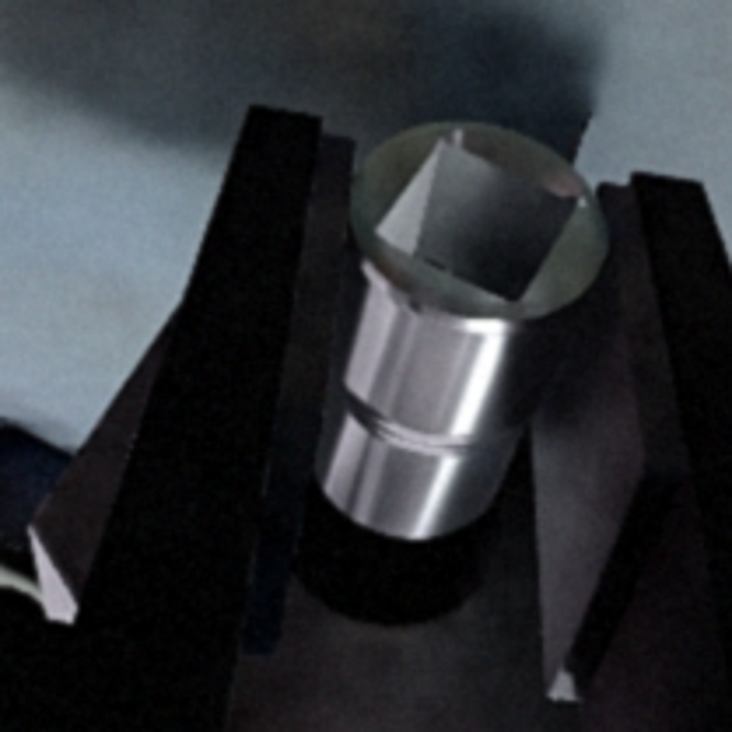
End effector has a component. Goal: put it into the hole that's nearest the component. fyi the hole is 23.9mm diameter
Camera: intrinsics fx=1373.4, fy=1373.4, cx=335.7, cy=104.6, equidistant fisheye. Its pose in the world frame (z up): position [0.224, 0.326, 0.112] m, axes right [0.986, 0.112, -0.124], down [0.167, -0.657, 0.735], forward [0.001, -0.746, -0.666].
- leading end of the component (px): x=406, y=456
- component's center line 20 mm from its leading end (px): x=441, y=342
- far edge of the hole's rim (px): x=421, y=427
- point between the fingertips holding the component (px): x=449, y=278
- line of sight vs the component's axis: 33°
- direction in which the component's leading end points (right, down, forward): [-0.12, 0.71, 0.69]
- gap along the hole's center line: 8.4 mm
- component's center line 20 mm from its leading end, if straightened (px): x=441, y=356
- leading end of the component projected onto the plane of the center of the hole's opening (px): x=394, y=490

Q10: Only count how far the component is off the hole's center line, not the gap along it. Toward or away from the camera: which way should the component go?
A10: Toward the camera

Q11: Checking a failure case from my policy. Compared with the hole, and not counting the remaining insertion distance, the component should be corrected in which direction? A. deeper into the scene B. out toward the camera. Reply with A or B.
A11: B

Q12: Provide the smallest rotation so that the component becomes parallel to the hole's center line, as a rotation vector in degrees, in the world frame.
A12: [4, 0, 0]

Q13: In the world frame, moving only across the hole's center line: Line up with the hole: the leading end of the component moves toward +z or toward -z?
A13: +z

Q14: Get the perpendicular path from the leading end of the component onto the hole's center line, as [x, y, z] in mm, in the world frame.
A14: [-0.2, 0.0, 3.5]

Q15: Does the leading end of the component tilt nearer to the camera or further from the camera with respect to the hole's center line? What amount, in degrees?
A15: nearer, 4°

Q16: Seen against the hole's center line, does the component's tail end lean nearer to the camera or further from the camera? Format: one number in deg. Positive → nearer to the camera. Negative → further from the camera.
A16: -4
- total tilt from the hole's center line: 4°
